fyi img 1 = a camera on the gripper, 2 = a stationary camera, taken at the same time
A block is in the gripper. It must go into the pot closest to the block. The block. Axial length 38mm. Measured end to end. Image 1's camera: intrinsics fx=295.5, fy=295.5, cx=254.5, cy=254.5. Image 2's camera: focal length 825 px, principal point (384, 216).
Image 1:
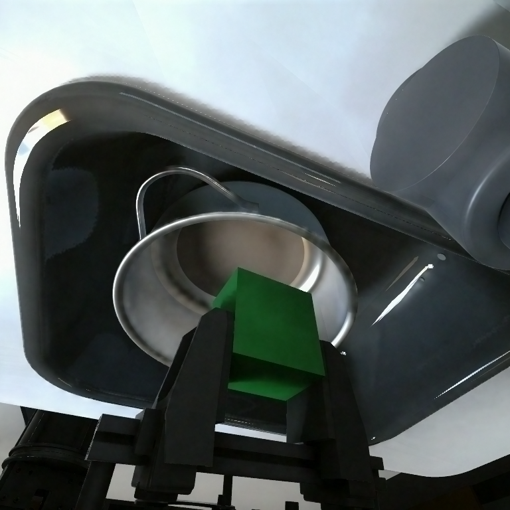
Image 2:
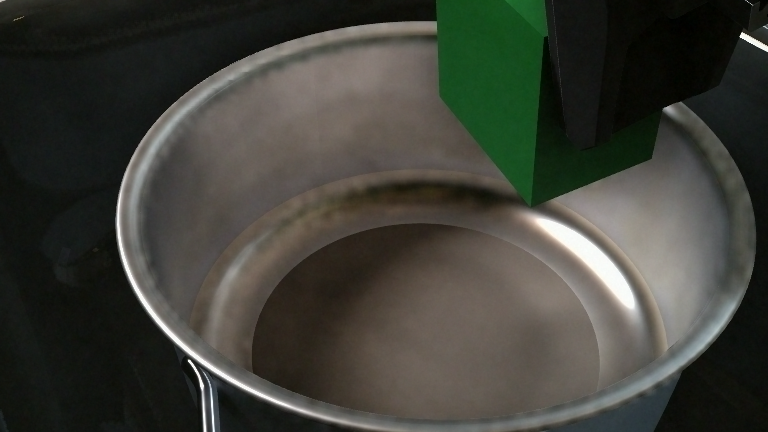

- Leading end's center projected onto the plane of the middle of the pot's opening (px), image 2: (537, 146)
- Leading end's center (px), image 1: (261, 297)
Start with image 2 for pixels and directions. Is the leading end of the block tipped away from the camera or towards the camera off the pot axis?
Away
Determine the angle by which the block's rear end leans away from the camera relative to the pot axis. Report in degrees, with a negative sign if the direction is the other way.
-6
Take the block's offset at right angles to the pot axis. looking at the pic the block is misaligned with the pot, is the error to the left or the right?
to the right
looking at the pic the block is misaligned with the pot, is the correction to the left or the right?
to the left
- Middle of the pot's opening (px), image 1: (235, 318)
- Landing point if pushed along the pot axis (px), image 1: (261, 290)
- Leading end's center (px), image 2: (540, 126)
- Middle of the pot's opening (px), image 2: (431, 170)
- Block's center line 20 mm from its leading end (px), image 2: (546, 43)
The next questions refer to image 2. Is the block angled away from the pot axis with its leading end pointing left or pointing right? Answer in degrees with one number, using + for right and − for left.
3
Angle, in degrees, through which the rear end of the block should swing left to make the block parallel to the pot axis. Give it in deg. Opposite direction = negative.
-3
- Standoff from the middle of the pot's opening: 5.0 mm
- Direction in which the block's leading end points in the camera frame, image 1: [0.00, -0.69, 0.72]
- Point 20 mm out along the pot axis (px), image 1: (233, 351)
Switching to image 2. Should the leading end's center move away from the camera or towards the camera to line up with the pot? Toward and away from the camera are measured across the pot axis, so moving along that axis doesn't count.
Towards
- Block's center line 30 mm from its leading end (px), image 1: (262, 360)
